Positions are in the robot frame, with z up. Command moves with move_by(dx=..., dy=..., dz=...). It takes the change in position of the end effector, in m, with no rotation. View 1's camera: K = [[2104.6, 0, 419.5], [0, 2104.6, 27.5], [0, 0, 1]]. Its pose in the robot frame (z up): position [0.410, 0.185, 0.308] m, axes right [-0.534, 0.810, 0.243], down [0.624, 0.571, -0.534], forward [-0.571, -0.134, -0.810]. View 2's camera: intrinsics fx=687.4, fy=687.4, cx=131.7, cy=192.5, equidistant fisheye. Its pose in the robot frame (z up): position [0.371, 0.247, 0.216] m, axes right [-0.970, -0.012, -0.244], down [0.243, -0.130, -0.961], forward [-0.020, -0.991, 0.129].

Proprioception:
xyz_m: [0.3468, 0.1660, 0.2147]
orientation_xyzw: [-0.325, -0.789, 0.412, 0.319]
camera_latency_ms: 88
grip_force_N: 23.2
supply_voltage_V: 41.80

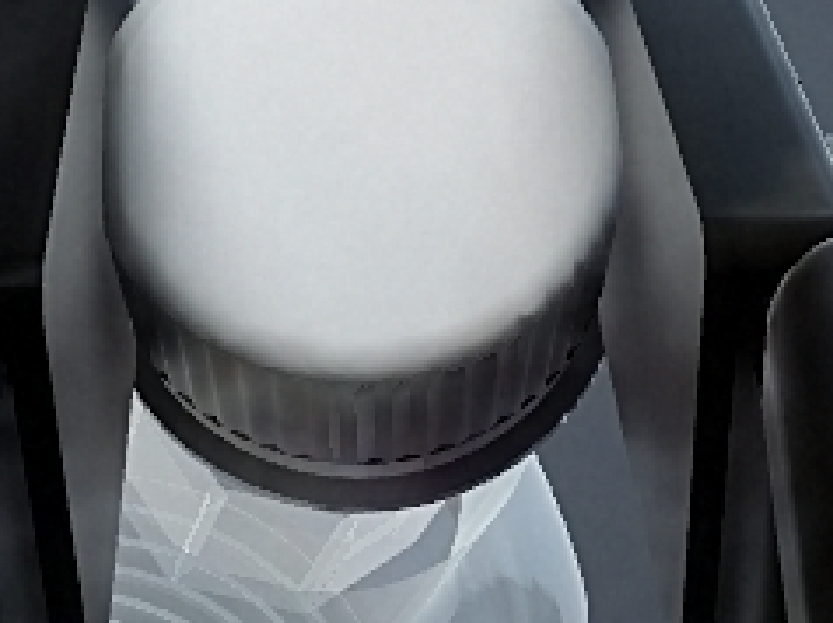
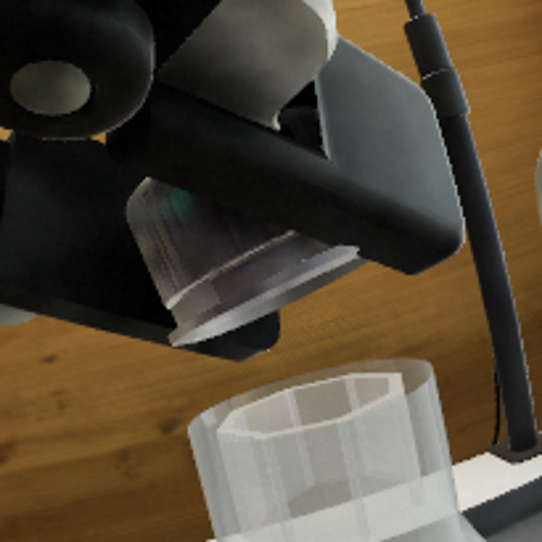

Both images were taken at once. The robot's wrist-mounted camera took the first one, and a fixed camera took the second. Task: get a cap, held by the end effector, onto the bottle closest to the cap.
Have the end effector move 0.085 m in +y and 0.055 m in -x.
move_by(dx=-0.0550, dy=0.0850, dz=0.0000)
